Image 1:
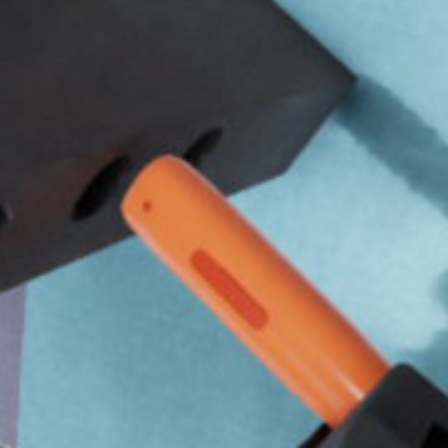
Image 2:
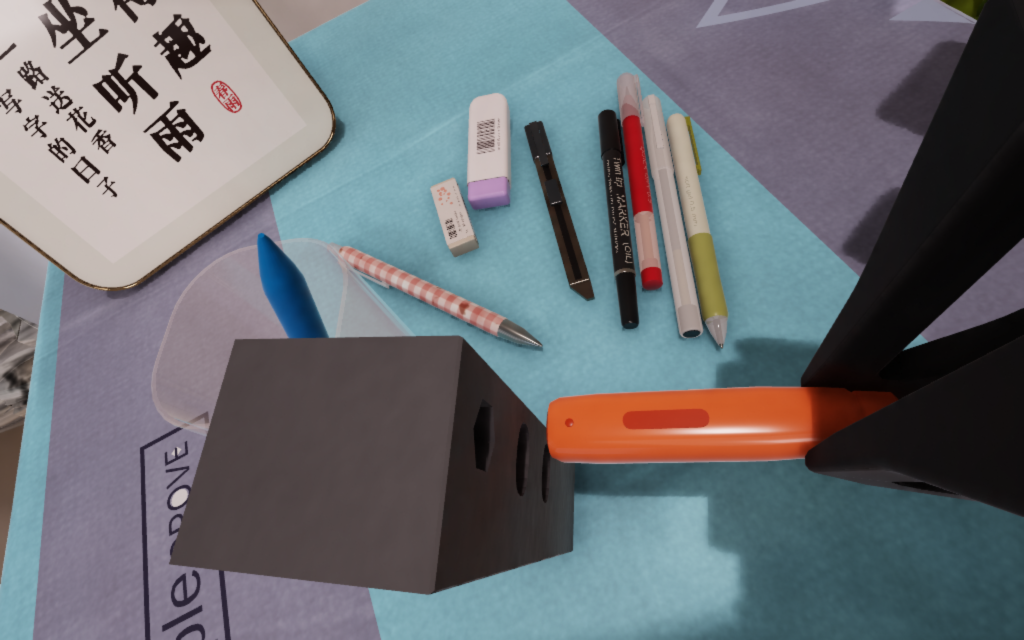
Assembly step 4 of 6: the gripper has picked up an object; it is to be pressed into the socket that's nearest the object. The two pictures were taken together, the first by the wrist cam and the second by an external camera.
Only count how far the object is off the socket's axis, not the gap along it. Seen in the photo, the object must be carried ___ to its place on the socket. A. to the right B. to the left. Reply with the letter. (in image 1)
B
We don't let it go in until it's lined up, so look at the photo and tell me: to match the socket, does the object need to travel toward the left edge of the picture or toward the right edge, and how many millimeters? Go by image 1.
Toward the left edge, 6.3 mm
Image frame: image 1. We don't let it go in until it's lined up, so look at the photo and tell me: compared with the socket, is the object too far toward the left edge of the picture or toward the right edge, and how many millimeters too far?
Toward the right edge, 6.3 mm
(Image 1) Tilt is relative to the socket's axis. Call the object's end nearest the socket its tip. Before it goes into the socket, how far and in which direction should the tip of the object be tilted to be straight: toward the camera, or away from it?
5° toward the camera
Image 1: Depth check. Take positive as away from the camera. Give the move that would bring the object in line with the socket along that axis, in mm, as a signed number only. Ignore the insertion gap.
+3.4
